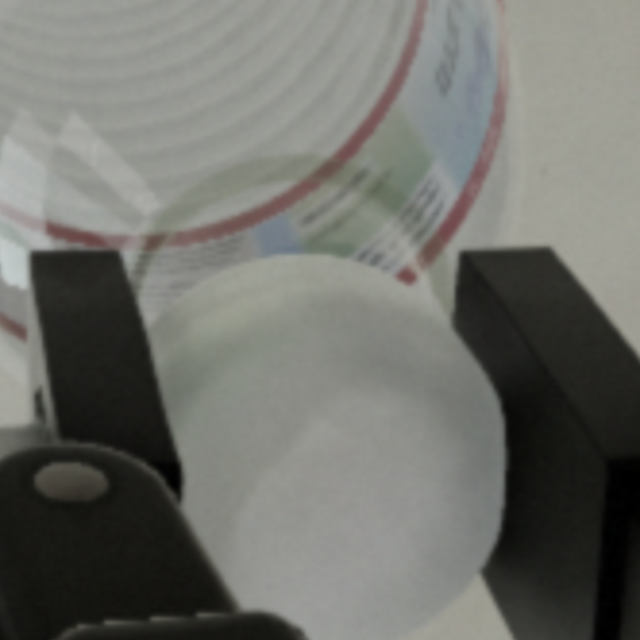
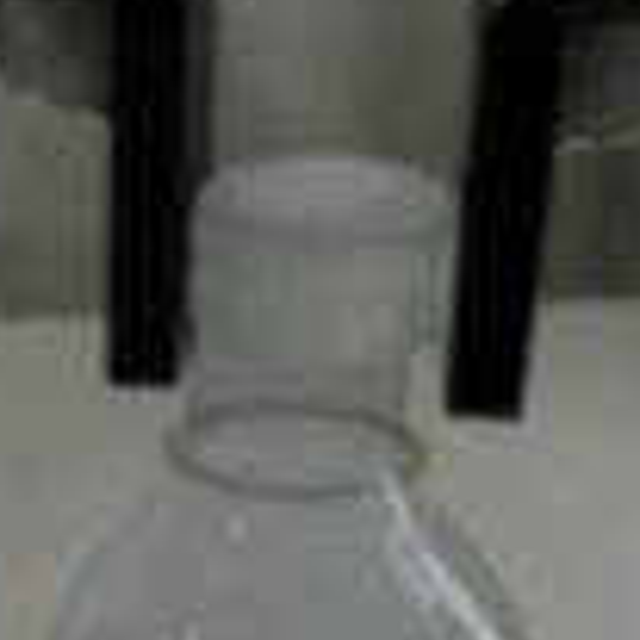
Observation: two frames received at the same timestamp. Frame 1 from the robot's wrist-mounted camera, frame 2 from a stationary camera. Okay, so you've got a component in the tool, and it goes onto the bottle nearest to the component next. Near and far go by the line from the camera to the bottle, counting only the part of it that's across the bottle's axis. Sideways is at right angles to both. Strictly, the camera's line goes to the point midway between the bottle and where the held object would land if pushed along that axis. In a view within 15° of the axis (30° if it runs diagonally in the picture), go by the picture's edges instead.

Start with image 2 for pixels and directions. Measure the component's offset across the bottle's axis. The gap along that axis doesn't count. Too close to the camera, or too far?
Too far.

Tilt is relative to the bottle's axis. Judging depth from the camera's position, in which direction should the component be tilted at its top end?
Away from the camera's position

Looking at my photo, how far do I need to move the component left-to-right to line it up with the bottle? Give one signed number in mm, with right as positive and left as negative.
-2.2 mm
